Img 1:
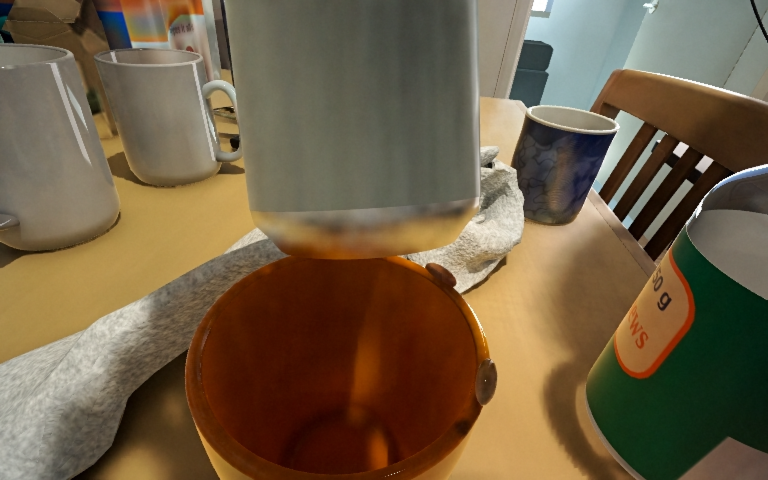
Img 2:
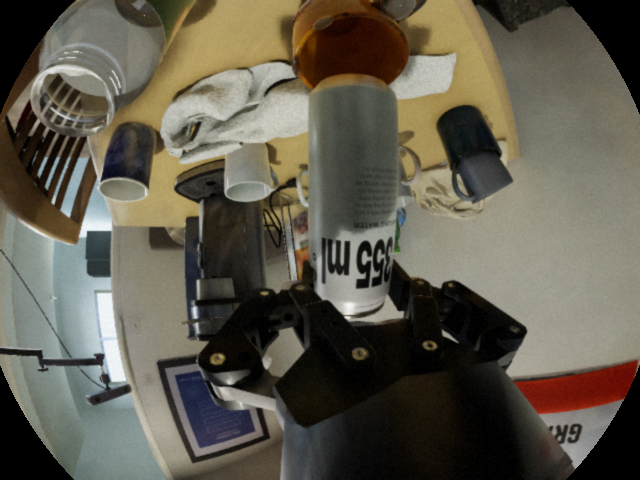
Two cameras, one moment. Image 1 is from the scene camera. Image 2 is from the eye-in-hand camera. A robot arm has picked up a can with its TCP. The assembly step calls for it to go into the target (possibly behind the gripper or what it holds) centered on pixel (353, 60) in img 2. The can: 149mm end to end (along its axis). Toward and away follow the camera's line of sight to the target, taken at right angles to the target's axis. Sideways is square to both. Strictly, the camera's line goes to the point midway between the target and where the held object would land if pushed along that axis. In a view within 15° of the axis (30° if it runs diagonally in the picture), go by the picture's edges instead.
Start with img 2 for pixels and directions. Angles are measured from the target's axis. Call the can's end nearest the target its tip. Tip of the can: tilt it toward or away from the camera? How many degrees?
Away, 21°

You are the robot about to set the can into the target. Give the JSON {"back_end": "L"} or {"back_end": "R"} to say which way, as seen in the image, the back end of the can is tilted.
{"back_end": "L"}

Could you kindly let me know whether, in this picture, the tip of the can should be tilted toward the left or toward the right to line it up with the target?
The tip should be tilted toward the left.

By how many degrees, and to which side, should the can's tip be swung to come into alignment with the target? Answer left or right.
16 degrees, left

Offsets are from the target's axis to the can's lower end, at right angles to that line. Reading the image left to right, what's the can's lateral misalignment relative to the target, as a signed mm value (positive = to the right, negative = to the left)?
-7.5 mm
